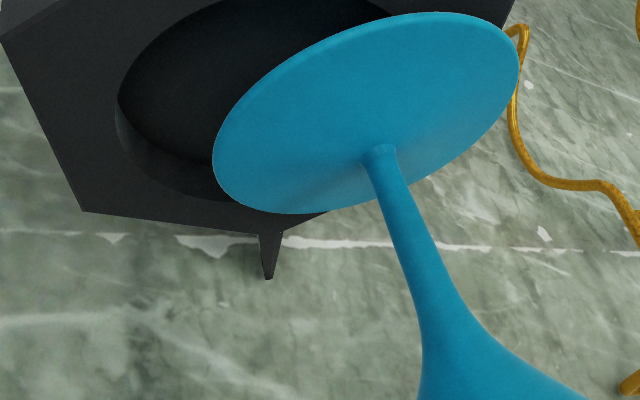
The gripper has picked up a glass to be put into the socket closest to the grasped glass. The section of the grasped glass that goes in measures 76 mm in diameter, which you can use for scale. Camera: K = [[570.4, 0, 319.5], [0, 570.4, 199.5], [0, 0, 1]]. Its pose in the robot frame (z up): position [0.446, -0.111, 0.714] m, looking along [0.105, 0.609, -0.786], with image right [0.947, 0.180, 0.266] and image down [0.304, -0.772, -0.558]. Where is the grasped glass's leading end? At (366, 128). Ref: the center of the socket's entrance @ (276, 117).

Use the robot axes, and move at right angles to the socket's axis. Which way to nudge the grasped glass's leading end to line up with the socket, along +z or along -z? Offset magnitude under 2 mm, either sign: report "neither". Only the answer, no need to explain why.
-z
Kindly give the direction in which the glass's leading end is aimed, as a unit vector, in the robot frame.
[-0.50, 0.86, 0.08]
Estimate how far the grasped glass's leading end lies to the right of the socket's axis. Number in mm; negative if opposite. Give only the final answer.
+20.6
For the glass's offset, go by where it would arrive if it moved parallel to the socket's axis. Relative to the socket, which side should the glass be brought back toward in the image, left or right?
Left
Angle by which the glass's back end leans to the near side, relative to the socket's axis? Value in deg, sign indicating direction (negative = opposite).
-7
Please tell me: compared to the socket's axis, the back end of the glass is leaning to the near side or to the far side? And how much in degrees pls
7° to the far side
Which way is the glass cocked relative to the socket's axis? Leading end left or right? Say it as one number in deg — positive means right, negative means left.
-3
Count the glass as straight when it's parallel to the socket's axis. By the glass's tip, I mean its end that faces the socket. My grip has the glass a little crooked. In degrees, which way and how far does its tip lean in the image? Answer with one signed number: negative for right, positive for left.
3°
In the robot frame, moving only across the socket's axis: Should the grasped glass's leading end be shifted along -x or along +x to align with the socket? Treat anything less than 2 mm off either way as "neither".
-x
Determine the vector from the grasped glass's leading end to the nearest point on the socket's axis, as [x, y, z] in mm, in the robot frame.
[-16.9, -7.6, -8.9]
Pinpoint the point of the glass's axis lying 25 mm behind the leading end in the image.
(403, 218)
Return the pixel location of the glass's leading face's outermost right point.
(514, 76)
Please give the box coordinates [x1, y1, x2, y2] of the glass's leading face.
[212, 8, 515, 207]
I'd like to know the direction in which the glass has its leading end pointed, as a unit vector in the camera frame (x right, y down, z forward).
[-0.30, -0.86, 0.41]
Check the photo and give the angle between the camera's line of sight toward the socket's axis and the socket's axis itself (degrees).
50
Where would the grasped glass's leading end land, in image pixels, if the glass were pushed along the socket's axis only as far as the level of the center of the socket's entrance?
(354, 95)
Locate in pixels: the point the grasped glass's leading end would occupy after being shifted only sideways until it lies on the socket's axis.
(285, 152)
